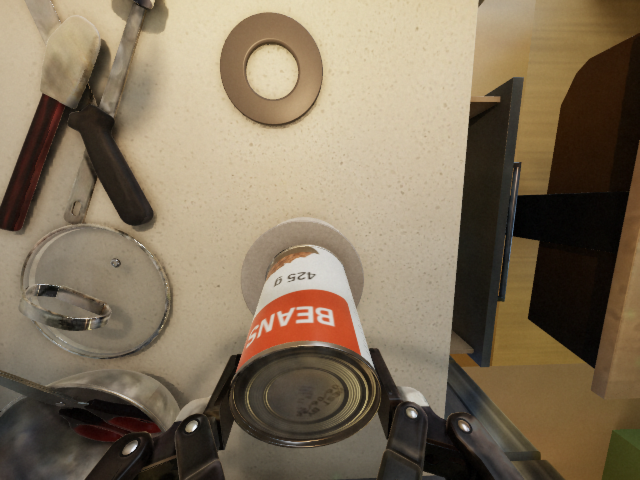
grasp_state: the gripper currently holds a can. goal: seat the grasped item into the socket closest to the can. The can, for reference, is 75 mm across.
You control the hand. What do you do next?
Swing the can's back end 2 deg left and 13 deg to the near side, pivoting on its leading end. Move the can 3.8 mm left and 6.3 mm to the far side. Then guide it straight in.
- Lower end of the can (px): (306, 280)
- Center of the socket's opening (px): (302, 282)
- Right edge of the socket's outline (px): (340, 285)
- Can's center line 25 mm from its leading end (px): (306, 296)
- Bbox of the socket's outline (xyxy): [264, 245, 340, 317]
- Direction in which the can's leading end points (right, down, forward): [-0.05, -0.37, 0.93]
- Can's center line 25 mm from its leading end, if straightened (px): (306, 290)
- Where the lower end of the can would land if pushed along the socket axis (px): (307, 276)
